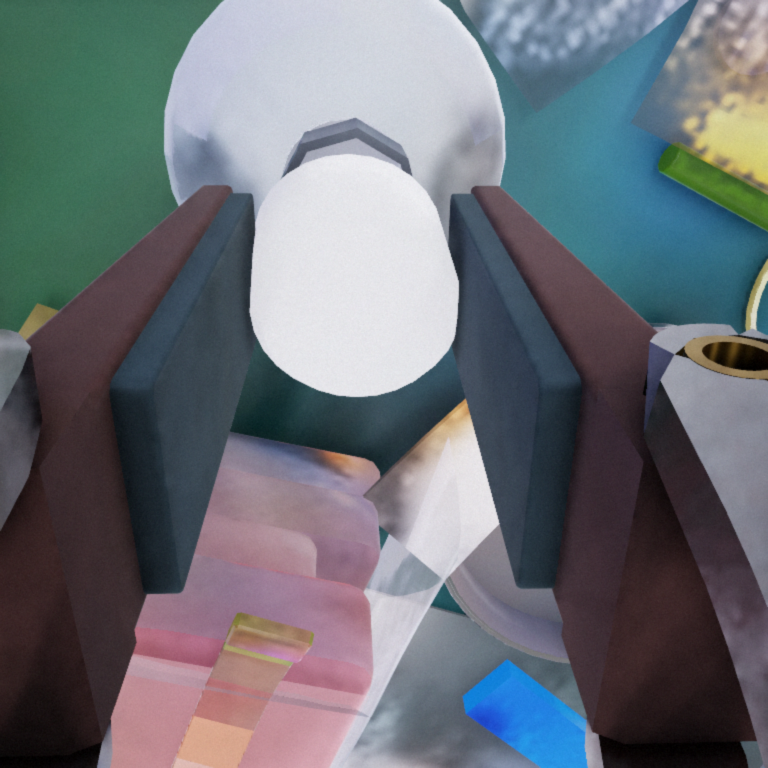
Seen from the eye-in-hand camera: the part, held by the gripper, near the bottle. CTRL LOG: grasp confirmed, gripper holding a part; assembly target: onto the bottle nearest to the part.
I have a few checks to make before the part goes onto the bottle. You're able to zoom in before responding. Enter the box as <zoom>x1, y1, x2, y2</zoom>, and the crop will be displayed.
<zoom>200, 50, 590, 440</zoom>
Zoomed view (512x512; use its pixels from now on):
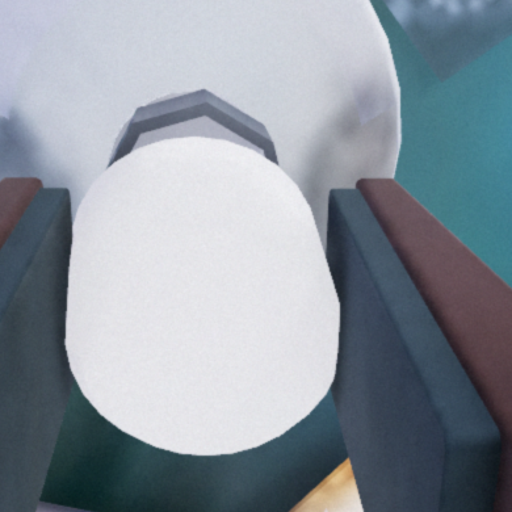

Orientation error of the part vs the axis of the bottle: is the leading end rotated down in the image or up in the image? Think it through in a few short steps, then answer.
Leading end at [195, 257]
10 mm back along its center line: [196, 302]
If it were straight, that would be at [196, 282]
The difference has a component of 21.1 px down in the image
At about 9.28 px/mm, that's 21.1 / 9.28 = 2.3 mm
Its tail end leans asin(2.3 / 10) = 13° that way, so its leading end points up in the image
=> up

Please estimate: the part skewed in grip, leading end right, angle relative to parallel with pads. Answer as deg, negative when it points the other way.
-1

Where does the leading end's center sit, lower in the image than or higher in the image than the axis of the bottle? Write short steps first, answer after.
Leading end at [195, 257], bottle at [193, 204]
Gap along the axis ≈ 11.0 mm
Pushed straight on, it lands at [194, 234]
Its miss has a component of 30.1 px down in the image
Scale that way ≈ 8.19 px/mm
Offset = 30.1 / 8.19 = 3.7 mm
=> lower
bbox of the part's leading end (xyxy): [71, 137, 319, 360]
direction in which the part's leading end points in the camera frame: [-0.04, -0.62, 0.79]
